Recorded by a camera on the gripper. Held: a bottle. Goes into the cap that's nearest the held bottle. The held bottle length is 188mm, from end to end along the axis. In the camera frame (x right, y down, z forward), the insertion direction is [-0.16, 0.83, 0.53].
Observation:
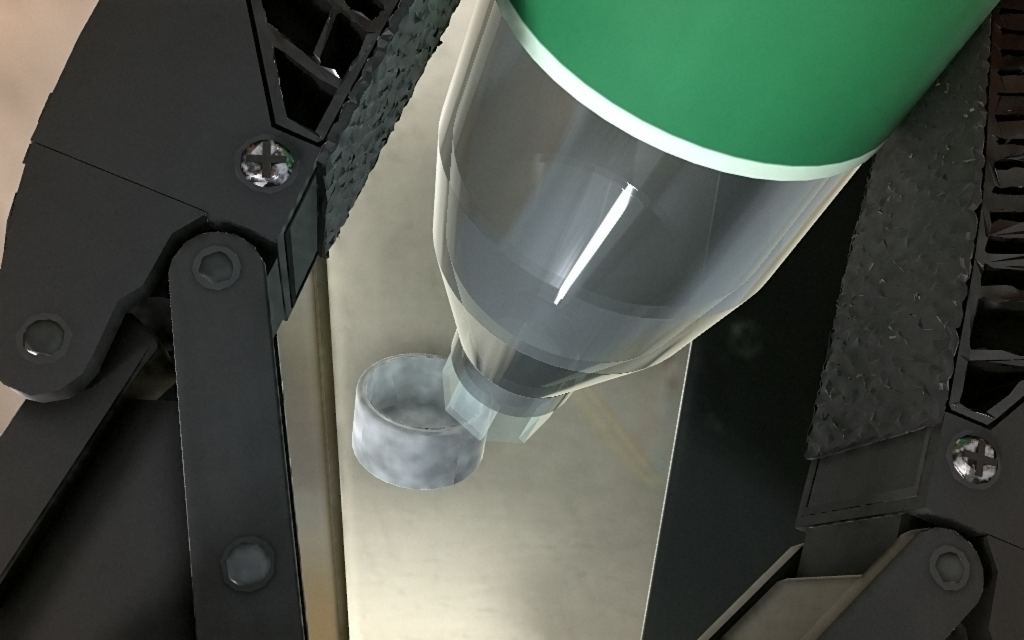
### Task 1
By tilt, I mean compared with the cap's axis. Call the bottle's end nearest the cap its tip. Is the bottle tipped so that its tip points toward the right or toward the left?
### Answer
Its tip points toward the left.
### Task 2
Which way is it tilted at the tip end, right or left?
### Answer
left
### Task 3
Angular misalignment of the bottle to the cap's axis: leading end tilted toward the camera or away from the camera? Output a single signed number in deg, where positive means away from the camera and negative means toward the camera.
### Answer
19
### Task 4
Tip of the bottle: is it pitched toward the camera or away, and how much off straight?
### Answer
Away, 19°
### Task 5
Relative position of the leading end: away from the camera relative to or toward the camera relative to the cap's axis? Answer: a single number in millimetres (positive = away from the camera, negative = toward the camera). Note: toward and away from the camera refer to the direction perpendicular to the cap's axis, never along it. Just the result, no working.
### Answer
-6.2
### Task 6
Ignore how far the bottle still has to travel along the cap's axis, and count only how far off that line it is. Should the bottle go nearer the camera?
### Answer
No
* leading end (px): (496, 394)
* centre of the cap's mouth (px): (425, 391)
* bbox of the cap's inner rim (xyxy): [365, 357, 484, 429]
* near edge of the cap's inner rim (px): (417, 428)
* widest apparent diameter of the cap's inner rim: 119 px
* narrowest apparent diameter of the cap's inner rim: 71 px
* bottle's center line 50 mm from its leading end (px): (582, 234)
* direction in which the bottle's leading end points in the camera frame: [-0.30, 0.58, 0.76]
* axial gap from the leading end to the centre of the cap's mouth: 6.8 mm
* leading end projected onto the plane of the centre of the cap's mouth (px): (491, 420)
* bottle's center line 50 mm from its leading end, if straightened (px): (538, 168)
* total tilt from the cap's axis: 21°
